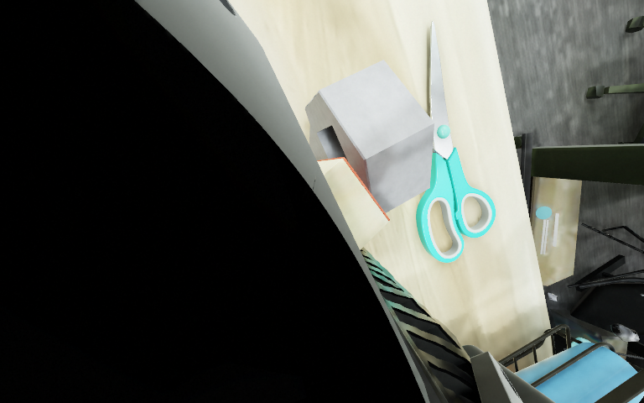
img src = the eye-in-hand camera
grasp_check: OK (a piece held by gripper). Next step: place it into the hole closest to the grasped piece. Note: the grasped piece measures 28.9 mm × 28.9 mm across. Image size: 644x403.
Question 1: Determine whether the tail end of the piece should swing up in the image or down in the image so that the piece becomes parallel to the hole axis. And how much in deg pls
Up, 13.6°
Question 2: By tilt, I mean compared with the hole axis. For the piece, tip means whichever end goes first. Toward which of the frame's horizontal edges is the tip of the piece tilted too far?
Toward the top edge
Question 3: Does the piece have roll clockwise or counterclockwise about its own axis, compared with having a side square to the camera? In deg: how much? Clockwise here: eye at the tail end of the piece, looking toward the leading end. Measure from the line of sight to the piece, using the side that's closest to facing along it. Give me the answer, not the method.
Clockwise, 19.5°
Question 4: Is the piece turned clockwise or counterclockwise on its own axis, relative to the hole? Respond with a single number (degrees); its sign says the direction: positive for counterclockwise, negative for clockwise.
-0.4
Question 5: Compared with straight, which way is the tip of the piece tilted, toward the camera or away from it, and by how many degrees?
Away from the camera, 3.3°
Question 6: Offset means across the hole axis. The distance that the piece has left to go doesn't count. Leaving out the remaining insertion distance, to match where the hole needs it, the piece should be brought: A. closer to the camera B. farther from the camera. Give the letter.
B
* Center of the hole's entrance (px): (336, 159)
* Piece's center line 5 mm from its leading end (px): (341, 195)
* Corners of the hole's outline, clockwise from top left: (316, 132), (332, 125), (361, 191), (340, 184)
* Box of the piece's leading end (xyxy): [317, 156, 390, 220]
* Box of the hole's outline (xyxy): [316, 125, 361, 191]
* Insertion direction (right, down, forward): [0.87, -0.47, 0.13]
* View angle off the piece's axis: 73.5°
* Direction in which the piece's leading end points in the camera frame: [0.73, -0.66, 0.16]
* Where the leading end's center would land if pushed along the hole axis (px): (364, 180)
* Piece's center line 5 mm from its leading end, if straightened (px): (339, 193)
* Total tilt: 14.0°
